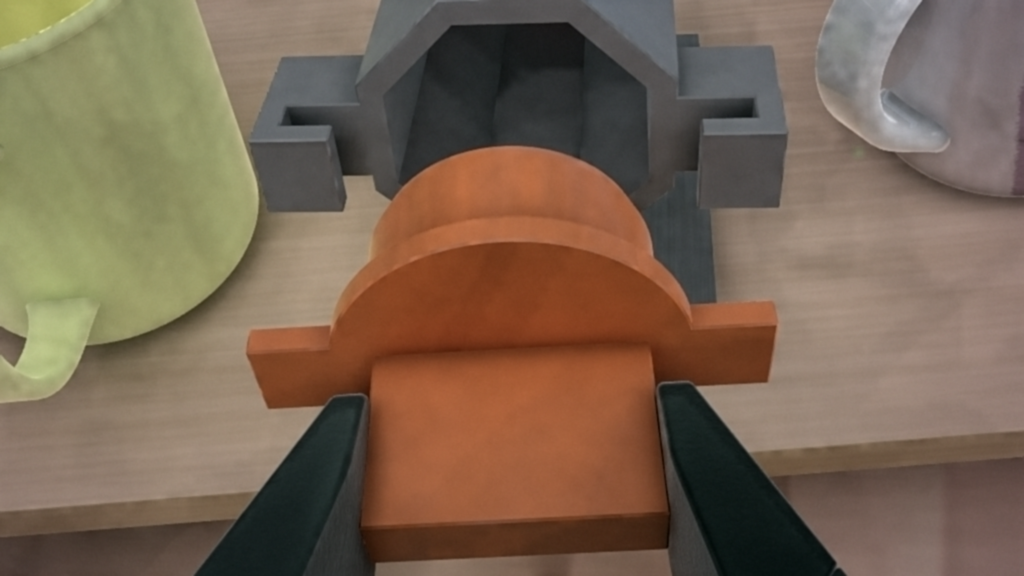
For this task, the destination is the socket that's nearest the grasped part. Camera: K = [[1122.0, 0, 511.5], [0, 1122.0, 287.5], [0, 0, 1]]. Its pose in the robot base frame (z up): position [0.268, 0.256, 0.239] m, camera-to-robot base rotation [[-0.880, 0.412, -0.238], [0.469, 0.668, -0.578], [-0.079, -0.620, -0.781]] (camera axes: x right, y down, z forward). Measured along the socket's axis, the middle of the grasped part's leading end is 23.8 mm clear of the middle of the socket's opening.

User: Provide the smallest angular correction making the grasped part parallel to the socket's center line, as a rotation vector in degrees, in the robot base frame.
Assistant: [4, -2, -4]
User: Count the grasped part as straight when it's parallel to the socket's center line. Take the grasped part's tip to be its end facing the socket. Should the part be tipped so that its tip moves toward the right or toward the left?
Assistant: Its tip should move toward the right.
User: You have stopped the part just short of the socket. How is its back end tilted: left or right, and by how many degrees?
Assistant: Right, 5°
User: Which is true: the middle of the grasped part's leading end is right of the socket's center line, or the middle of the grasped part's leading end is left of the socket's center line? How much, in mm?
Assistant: right, 0.4 mm
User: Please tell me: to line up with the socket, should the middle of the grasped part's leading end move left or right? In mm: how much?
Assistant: left, 0.4 mm
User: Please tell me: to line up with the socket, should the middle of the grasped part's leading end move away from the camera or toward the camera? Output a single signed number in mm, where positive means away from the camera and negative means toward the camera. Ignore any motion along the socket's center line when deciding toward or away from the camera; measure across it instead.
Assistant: -0.3
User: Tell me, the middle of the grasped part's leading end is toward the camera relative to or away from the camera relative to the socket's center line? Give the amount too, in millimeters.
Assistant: away, 0.3 mm
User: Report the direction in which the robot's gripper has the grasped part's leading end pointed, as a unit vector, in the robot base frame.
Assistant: [-0.45, -0.89, -0.06]
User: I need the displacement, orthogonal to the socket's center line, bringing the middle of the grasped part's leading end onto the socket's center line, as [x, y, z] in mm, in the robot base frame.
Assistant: [0.3, -0.2, 0.3]
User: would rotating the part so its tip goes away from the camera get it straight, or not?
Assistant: yes
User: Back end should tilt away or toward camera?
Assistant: toward
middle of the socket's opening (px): (518, 139)
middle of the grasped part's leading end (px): (510, 243)
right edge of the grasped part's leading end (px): (640, 249)
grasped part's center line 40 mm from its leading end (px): (515, 493)
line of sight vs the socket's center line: 36°
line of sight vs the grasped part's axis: 46°
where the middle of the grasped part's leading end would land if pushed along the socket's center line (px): (521, 140)
